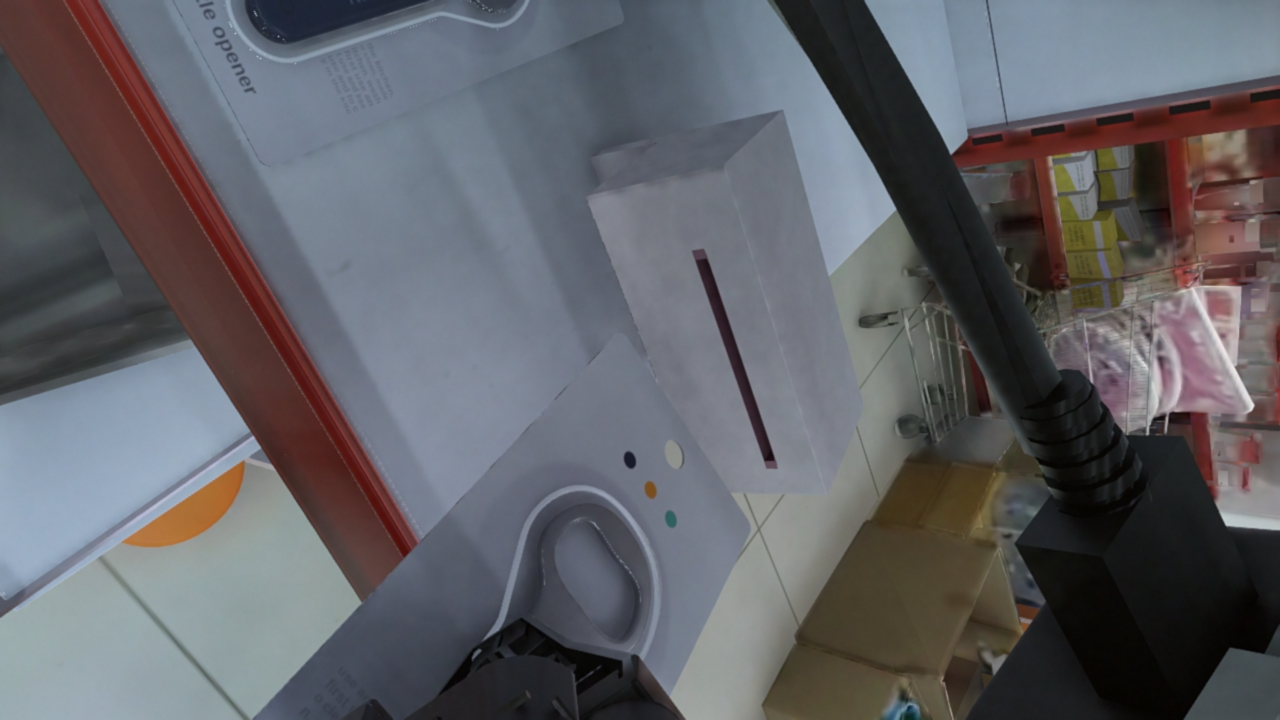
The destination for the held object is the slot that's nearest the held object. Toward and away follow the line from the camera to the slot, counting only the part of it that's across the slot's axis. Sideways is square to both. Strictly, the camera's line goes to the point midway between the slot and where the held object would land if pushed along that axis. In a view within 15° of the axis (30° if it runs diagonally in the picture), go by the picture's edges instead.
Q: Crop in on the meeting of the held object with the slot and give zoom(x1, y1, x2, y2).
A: zoom(400, 140, 930, 670)
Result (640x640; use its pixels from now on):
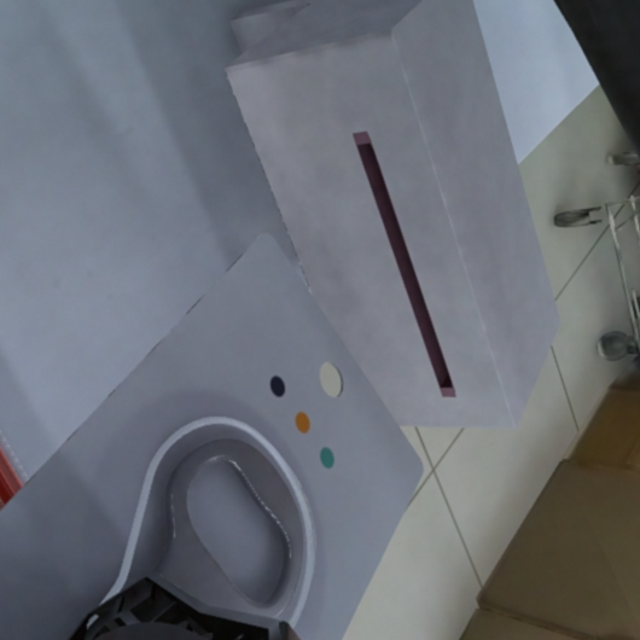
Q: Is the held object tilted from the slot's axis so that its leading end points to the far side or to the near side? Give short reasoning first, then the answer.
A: Leading end at [348, 352]
50 mm back along its center line: [253, 495]
If it were straight, that would be at [250, 497]
The difference has a component of 4.3 px to the near side
At about 2.96 px/mm, that's 4.3 / 2.96 = 1.5 mm
Its rear end leans asin(1.5 / 50) = 2° that way, so its leading end points to the far side
So: Far side
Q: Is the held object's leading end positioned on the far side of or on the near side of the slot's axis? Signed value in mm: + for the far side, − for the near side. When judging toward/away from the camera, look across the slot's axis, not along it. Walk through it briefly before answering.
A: Leading end at [348, 352], slot at [407, 273]
Gap along the axis ≈ 34.7 mm
Pushed straight in, it lands at [400, 276]
Its miss has a component of 6.9 px to the far side
Scale that way ≈ 2.95 px/mm
Offset = 6.9 / 2.95 = 2.3 mm
So: +2.3
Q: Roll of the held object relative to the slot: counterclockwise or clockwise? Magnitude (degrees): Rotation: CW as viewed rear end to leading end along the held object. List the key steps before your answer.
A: Across its leading end, its midline runs from [267, 230] to [424, 466]
Matched to the slot, that would run from [300, 221] to [392, 469]
So it's rolled about 15° counterclockwise
So: 15° counterclockwise
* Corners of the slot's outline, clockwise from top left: [356, 145], [371, 142], [453, 387], [440, 387]
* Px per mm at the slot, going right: 3.8
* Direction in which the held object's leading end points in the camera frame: [0.42, -0.50, 0.76]
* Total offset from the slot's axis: 2.6 mm
